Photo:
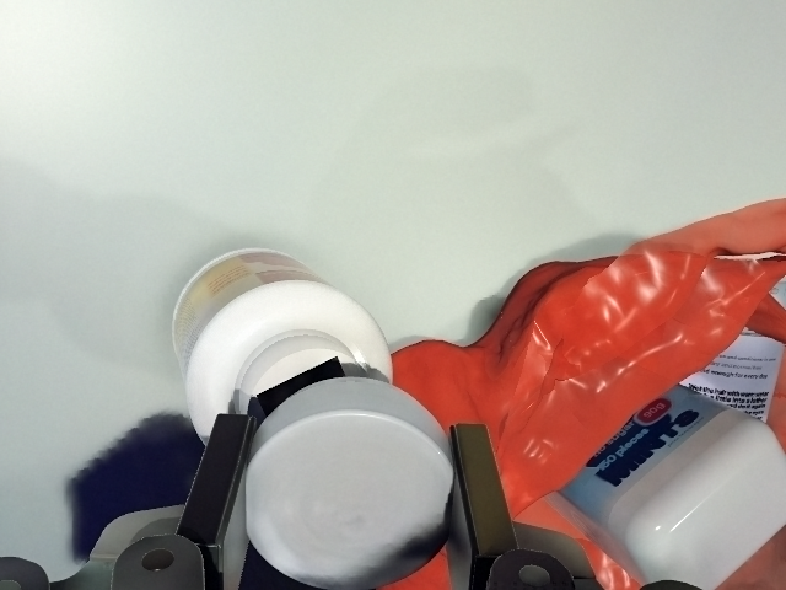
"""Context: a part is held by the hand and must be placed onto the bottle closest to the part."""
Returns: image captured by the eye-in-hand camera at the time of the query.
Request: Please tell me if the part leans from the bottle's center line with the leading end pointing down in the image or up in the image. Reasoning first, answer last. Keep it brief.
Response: Leading end at (350, 457)
10 mm back along its center line: (350, 488)
If it were straight, that would be at (365, 478)
The difference has a component of 9.0 px down in the image
At about 4.97 px/mm, that's 9.0 / 4.97 = 1.8 mm
Its back end leans asin(1.8 / 10) = 10° that way, so its leading end points up in the image
Answer: Up
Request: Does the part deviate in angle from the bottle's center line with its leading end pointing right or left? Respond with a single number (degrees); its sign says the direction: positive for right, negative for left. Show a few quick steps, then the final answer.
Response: Leading end at (350, 457)
10 mm back along its center line: (350, 488)
If it were straight, that would be at (365, 478)
The difference has a component of 14.7 px left
At about 5.2 px/mm, that's 14.7 / 5.2 = 2.8 mm
Its back end leans asin(2.8 / 10) = 16° that way, so its leading end points right
Answer: 16
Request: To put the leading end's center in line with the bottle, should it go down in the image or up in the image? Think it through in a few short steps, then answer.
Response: Leading end at (350, 457), bottle at (313, 412)
Gap along the axis ≈ 32.6 mm
Pushed straight on, it lands at (312, 403)
Its miss has a component of 9.5 px up in the image
Scale that way ≈ 3.97 px/mm
Offset = 9.5 / 3.97 = 2.4 mm
Answer: Down
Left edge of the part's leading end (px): (259, 454)
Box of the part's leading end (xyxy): [259, 377, 441, 530]
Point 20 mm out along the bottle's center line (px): (335, 444)
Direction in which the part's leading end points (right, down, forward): [-0.04, -0.38, 0.92]
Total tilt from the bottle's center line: 20 degrees
